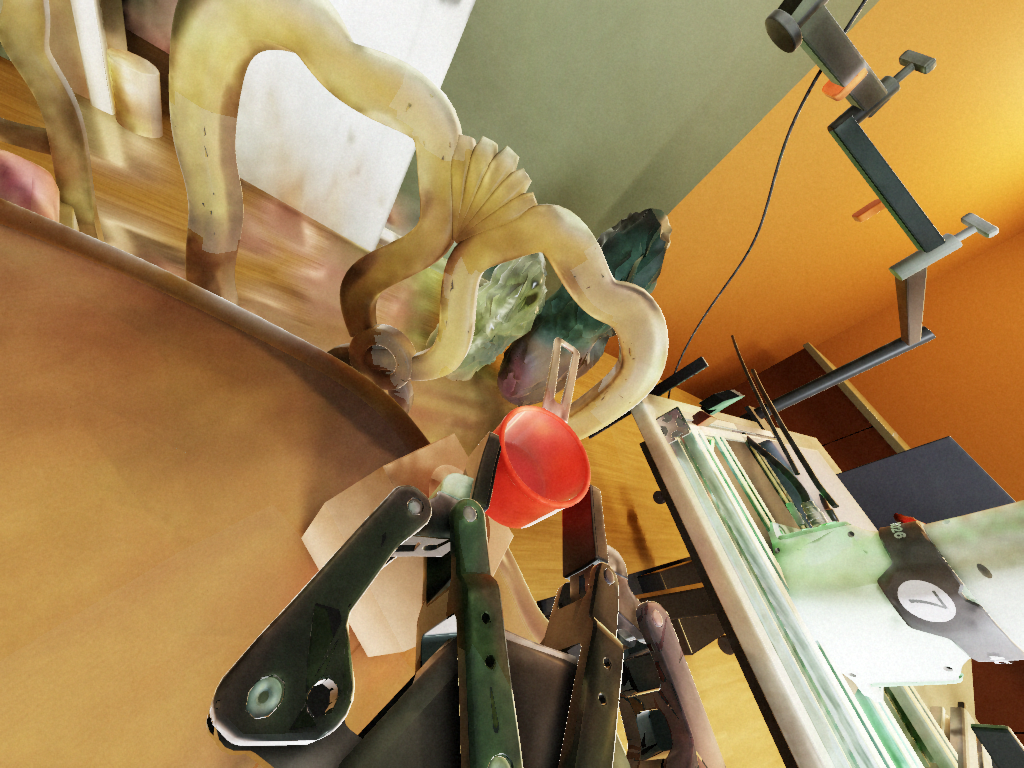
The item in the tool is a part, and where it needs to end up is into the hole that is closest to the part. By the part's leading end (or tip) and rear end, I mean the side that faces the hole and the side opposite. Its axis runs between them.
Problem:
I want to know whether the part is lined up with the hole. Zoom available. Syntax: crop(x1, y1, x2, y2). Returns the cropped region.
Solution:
crop(380, 410, 630, 660)
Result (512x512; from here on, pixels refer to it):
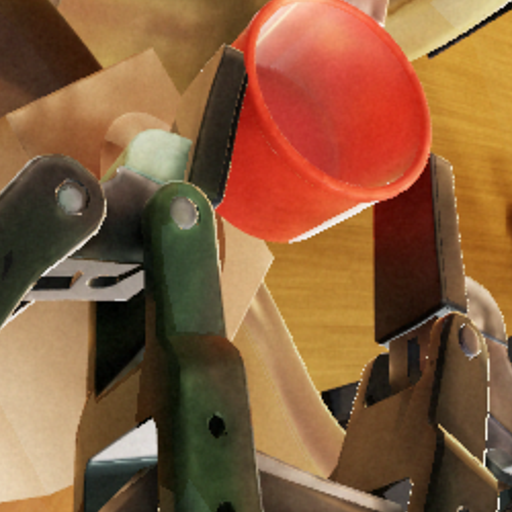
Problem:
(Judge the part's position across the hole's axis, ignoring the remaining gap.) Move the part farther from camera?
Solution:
No
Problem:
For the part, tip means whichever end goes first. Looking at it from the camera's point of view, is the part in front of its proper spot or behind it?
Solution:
behind
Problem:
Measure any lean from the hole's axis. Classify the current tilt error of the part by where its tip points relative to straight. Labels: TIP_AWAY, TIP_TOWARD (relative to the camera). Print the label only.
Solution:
TIP_AWAY
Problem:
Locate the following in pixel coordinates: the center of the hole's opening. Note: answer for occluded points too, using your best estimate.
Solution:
(167, 200)
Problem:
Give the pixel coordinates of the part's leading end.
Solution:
(266, 145)
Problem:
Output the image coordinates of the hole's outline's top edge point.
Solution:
(127, 113)
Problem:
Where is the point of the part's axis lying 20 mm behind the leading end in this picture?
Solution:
(307, 113)
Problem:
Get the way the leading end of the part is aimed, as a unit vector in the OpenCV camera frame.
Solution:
[-0.51, 0.58, 0.64]
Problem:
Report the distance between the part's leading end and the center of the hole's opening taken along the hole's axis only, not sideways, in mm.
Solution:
29.6
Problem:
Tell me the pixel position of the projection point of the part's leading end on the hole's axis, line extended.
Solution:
(258, 151)
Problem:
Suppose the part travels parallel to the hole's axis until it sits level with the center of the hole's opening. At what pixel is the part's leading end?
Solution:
(177, 193)
